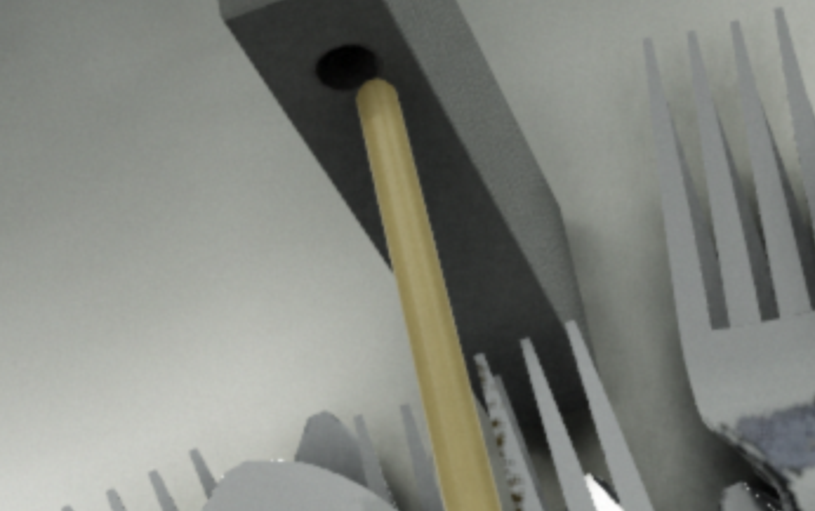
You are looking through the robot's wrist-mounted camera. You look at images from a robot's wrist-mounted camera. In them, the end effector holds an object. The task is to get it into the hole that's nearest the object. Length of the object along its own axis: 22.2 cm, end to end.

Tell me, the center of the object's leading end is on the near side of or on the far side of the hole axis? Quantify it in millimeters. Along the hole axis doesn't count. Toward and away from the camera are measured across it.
1.6 mm to the far side

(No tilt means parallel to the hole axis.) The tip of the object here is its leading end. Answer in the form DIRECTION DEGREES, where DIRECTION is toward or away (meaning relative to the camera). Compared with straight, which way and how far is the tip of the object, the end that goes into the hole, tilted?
toward 7.8

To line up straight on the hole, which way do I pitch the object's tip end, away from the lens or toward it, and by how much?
Away from the lens, 7.8°
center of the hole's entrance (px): (347, 67)
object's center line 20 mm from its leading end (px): (415, 264)
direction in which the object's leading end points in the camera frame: [-0.22, -0.92, 0.33]
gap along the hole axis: 1.5 mm
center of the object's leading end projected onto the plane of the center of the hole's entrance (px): (371, 74)
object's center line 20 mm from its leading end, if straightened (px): (404, 250)
